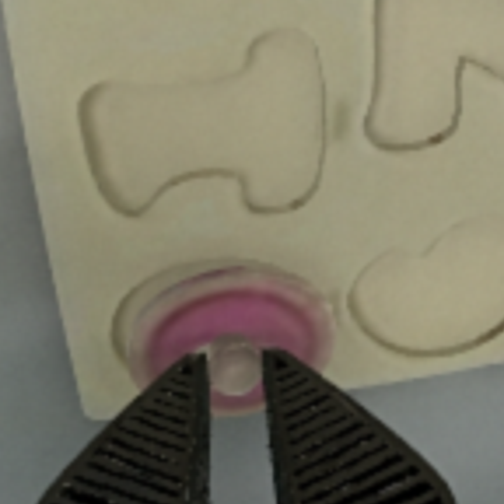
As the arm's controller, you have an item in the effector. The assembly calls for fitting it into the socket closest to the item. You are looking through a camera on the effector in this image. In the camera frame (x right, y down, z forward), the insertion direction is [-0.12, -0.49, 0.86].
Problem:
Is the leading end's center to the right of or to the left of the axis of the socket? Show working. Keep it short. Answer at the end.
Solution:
Leading end at (231, 344), socket at (213, 330)
Gap along the axis ≈ 5.3 mm
Pushed straight in, it lands at (228, 328)
Its miss has a component of 15.1 px to the right
Scale that way ≈ 4.57 px/mm
Offset = 15.1 / 4.57 = 3.3 mm
=> right
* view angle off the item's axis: 41 degrees
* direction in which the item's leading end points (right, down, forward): [-0.14, -0.44, 0.89]
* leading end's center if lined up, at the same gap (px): (216, 347)
